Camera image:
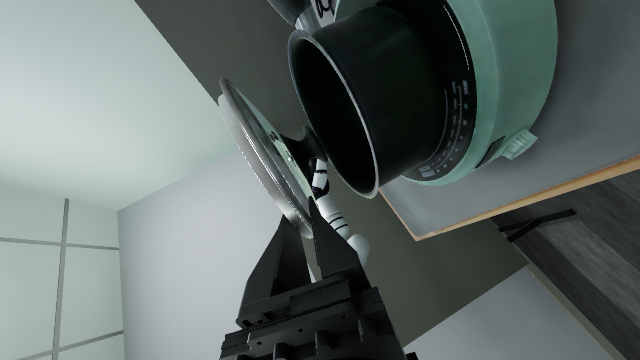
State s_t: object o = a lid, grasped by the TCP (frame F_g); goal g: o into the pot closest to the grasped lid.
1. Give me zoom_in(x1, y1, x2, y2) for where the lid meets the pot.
zoom_in(180, 0, 500, 320)
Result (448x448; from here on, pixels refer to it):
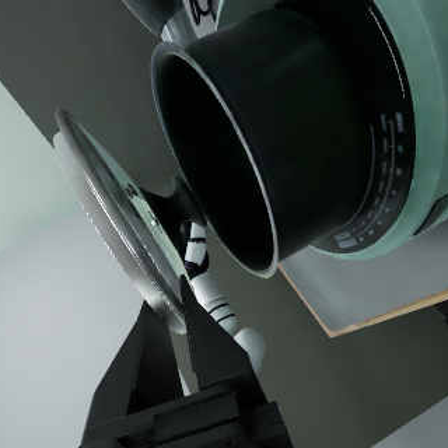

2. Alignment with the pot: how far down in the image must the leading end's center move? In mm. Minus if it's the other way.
-10

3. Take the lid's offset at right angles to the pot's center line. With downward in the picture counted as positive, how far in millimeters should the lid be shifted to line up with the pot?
-10 mm

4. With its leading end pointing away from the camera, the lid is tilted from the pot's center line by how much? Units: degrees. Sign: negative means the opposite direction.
-2

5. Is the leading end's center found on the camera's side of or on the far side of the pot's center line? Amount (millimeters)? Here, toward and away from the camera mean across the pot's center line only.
Unclear from this view: somewhere between 9 mm to the camera's side and 10 mm to the far side. A closer look or another angle would help.

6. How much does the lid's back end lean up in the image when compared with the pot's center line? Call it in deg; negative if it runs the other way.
-3

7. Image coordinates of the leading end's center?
(194, 199)

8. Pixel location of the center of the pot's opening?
(209, 178)

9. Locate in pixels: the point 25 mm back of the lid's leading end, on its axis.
(168, 215)

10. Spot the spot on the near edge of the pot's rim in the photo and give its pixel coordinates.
(247, 154)

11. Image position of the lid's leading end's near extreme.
(198, 198)

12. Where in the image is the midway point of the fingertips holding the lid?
(171, 287)

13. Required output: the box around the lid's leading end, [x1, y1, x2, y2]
[181, 177, 207, 220]

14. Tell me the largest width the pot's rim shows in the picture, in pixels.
237 px

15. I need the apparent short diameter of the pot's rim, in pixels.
64 px

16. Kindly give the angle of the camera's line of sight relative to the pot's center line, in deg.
75°

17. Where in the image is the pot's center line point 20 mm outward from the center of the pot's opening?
(188, 189)

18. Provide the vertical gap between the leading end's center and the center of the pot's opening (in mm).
19 mm

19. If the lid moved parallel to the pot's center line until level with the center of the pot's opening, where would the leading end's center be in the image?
(215, 188)

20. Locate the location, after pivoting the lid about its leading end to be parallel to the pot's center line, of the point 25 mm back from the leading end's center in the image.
(167, 213)
